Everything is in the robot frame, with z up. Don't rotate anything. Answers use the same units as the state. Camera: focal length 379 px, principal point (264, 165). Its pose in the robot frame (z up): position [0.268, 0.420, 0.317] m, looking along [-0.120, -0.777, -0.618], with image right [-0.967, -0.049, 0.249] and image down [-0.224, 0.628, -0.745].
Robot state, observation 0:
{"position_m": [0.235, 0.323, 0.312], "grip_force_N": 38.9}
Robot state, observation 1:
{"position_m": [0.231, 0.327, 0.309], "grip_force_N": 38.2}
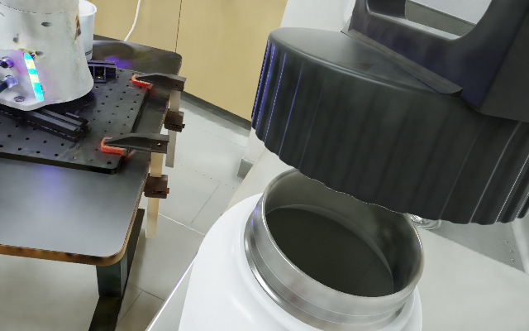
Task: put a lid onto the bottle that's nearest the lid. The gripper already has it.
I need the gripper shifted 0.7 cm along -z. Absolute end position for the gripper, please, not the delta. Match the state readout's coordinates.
[0.231, 0.327, 0.302]

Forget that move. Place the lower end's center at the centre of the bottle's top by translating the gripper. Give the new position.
[0.226, 0.320, 0.272]

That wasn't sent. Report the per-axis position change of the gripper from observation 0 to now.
[-0.004, 0.004, -0.003]
